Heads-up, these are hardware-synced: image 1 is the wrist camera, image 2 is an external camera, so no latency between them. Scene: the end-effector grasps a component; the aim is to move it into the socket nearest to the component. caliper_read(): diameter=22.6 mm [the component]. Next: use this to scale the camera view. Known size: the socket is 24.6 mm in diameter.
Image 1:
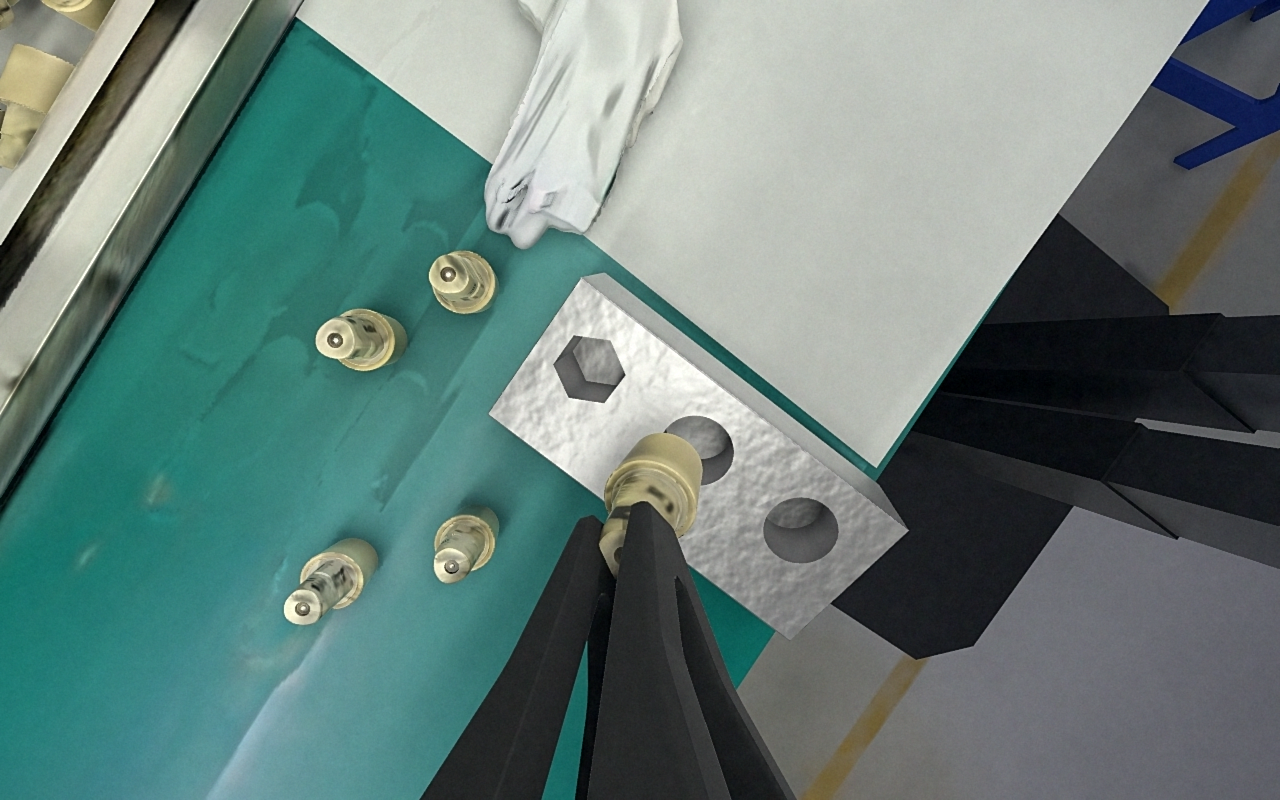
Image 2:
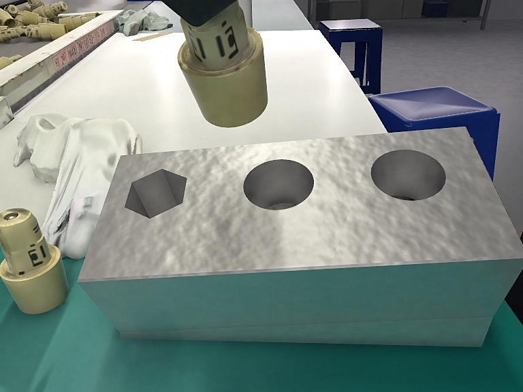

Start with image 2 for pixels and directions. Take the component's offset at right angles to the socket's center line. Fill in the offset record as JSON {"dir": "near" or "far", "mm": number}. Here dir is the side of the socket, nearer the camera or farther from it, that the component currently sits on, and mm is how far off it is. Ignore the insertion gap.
{"dir": "far", "mm": 3.4}

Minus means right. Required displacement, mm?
-9.5 mm

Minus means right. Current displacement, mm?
9.5 mm

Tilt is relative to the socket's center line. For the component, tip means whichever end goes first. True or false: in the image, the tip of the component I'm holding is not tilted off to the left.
True

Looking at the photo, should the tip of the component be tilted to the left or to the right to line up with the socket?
To the left.

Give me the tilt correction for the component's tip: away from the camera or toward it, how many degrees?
Toward the camera, 7°
